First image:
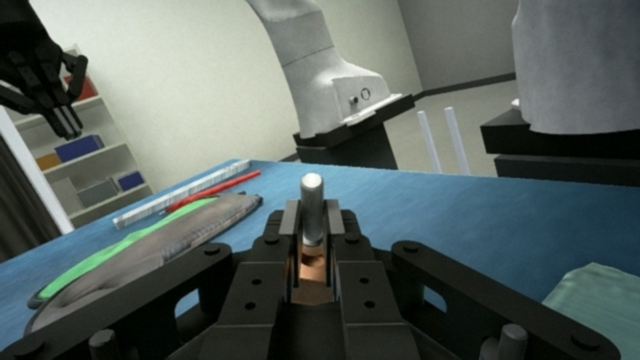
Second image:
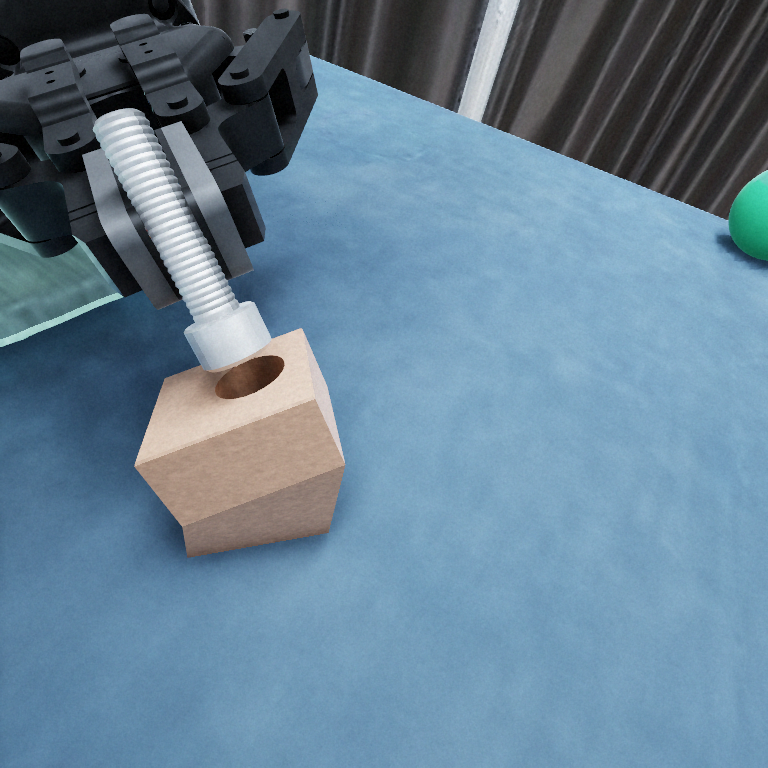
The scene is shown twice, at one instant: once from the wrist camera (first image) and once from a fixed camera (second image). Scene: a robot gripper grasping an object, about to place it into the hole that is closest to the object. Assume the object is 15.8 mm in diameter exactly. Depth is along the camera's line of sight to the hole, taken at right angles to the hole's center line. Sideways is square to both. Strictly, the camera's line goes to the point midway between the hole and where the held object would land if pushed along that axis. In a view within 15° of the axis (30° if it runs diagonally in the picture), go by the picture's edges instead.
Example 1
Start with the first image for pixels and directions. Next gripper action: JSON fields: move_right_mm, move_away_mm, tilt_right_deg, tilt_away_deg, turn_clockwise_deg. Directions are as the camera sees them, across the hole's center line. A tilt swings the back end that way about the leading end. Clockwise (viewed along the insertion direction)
{"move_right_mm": 0.1, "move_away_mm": -1.9, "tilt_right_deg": 0, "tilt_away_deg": 12, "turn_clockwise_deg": 0}
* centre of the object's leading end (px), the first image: [313, 243]
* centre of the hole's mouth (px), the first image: [313, 253]
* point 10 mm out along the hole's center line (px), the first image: [313, 240]
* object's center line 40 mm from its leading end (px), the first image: [312, 194]
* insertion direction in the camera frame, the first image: [-0.01, 0.80, 0.61]
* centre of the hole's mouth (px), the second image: [249, 376]
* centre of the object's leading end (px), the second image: [239, 357]
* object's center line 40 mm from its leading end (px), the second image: [144, 170]
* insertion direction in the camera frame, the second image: [0.28, 0.80, 0.54]
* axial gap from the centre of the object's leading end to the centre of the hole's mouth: 0.61 cm
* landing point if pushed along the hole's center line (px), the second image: [251, 379]
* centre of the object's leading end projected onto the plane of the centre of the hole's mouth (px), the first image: [313, 251]

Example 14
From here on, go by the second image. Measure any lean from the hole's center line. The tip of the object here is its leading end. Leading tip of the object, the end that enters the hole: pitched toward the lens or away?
Toward the lens

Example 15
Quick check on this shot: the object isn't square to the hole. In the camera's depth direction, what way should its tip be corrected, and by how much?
Away from the camera, 12°

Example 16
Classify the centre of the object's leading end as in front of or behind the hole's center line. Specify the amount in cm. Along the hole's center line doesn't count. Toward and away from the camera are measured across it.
in front, 0.19 cm

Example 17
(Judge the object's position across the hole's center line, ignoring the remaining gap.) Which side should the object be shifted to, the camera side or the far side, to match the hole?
The far side, 1.9 mm.
